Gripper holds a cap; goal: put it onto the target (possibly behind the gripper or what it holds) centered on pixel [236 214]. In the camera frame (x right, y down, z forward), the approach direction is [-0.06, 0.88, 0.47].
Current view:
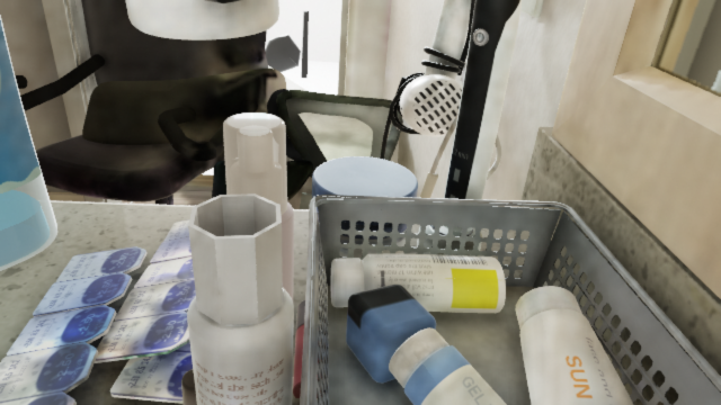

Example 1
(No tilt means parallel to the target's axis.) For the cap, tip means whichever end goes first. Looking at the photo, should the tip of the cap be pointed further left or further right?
It should be pointed further left.
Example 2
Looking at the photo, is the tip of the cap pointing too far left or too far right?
It's pointing too far right.
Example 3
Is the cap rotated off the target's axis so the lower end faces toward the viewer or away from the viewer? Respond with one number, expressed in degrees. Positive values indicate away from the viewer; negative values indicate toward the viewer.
+3
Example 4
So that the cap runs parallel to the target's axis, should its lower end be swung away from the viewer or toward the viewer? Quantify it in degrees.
toward, 3°
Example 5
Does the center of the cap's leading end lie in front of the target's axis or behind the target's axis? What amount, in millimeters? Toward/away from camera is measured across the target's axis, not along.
in front, 6.6 mm
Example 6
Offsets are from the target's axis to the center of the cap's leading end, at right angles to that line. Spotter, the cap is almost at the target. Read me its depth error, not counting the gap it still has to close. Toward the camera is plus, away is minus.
+6.6 mm
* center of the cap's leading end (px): [207, 23]
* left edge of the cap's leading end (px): [131, 24]
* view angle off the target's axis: 60°
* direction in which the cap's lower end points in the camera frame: [-0.04, 0.84, 0.53]
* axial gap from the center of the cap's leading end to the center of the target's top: 57.2 mm
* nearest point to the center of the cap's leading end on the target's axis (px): [224, 18]
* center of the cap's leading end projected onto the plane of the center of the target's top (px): [222, 226]
